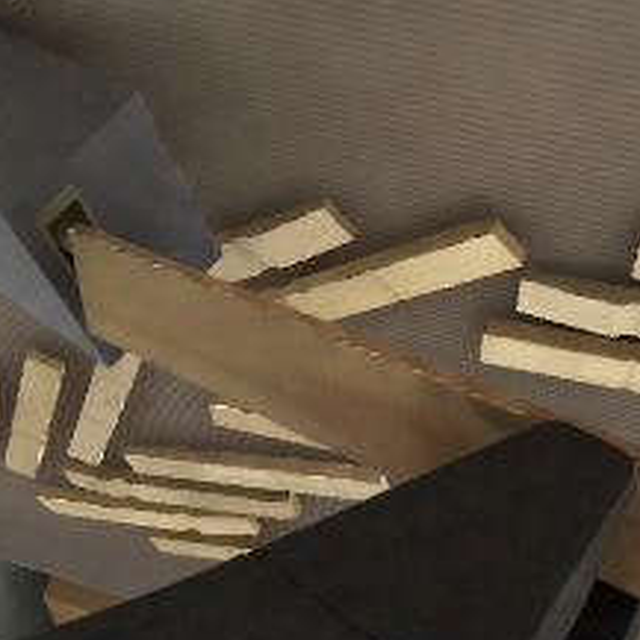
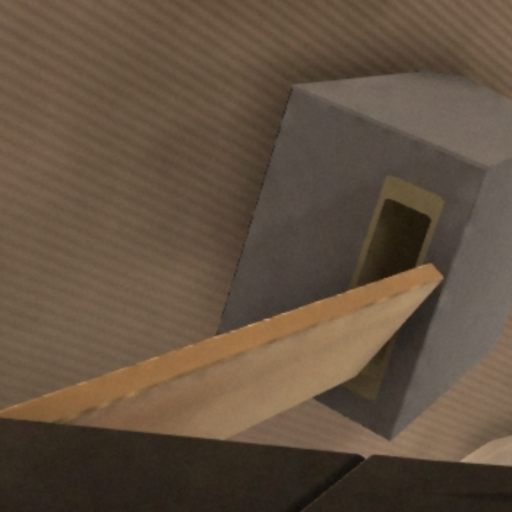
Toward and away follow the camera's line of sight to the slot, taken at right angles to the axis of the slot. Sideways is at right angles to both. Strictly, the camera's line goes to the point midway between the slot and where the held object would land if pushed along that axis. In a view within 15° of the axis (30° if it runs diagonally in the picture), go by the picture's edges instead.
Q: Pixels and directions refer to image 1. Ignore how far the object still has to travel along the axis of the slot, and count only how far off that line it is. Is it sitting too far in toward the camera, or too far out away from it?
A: Too far in toward the camera

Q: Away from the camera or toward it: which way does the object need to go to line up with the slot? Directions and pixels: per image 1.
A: away

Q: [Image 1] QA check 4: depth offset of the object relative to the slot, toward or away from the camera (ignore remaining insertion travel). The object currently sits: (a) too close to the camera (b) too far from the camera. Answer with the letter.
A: a

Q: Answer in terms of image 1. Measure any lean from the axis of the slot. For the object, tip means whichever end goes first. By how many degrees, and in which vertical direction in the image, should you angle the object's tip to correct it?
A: 6.0° up

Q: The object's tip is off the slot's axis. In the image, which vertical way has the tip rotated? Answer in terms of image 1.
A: Down

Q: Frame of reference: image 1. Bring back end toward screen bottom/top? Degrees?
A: Toward screen bottom, 6.0°

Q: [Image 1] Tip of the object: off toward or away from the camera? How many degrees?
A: Toward, 1.8°

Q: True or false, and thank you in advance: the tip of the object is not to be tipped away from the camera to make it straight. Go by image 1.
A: False

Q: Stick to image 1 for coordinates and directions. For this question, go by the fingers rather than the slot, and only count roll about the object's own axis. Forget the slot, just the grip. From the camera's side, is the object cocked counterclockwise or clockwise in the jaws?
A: clockwise

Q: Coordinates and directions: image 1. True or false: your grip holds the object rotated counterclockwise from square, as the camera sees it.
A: False

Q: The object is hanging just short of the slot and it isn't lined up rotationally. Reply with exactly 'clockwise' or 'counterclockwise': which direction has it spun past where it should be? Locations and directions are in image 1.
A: clockwise

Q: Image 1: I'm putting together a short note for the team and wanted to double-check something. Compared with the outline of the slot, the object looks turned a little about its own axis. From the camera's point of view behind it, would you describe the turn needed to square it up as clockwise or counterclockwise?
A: Counterclockwise

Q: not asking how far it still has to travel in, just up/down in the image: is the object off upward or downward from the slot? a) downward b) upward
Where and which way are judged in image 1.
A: a
